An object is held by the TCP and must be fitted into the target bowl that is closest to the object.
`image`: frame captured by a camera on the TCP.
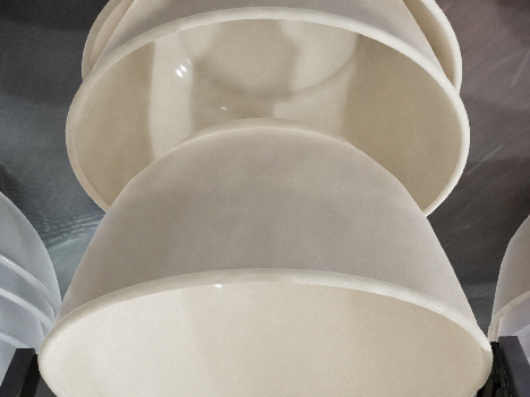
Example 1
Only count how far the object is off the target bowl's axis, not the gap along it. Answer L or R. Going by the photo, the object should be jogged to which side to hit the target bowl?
R
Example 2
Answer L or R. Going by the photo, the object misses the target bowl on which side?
L
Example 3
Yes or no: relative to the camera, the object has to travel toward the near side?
Yes
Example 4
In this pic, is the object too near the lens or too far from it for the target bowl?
Too far
